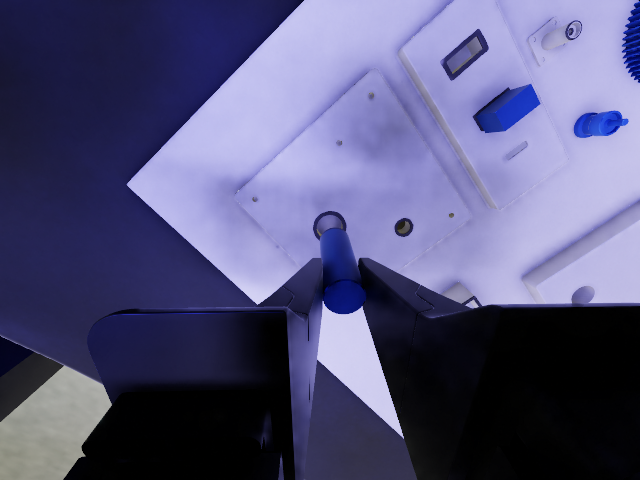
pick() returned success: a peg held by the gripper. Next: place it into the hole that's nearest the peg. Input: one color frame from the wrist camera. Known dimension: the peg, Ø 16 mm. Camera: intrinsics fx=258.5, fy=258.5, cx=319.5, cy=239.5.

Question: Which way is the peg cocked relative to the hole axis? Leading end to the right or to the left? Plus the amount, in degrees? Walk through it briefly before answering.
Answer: Leading end at [334, 240]
30 mm back along its center line: [339, 269]
If it were straight, that would be at [341, 263]
The difference has a component of 3.0 px to the left
At about 2.31 px/mm, that's 3.0 / 2.31 = 1.3 mm
Its rear end leans asin(1.3 / 30) = 2° that way, so its leading end points to the right
Answer: Right, 2 degrees

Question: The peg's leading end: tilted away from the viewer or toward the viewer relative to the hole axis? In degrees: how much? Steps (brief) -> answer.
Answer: Leading end at [334, 240]
30 mm back along its center line: [339, 269]
If it were straight, that would be at [341, 263]
The difference has a component of 5.4 px away from the viewer
At about 2.09 px/mm, that's 5.4 / 2.09 = 2.6 mm
Its rear end leans asin(2.6 / 30) = 5° that way, so its leading end points toward the viewer
Answer: Toward, 5 degrees

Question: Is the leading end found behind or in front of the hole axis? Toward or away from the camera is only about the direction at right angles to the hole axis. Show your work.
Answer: Leading end at [334, 240], hole at [329, 227]
Gap along the axis ≈ 30.4 mm
Pushed straight in, it lands at [329, 225]
Its miss has a component of 2.3 px toward the viewer
Scale that way ≈ 1.47 px/mm
Offset = 2.3 / 1.47 = 1.6 mm
Answer: In front
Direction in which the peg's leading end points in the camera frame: [-0.02, -0.42, 0.91]
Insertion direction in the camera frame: [-0.04, -0.33, 0.94]
